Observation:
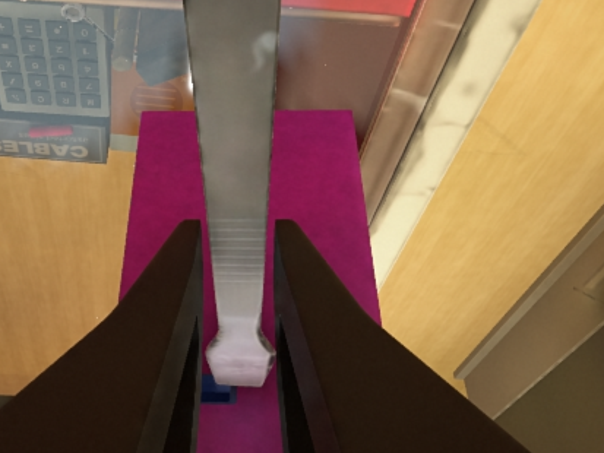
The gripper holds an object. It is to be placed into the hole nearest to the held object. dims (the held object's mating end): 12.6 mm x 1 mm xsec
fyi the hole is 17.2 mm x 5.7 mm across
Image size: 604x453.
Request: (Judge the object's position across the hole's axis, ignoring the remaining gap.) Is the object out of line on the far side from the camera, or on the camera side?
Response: On the camera side, 1 mm.

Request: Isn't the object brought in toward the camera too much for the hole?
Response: Yes

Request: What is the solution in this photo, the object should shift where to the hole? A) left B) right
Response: A
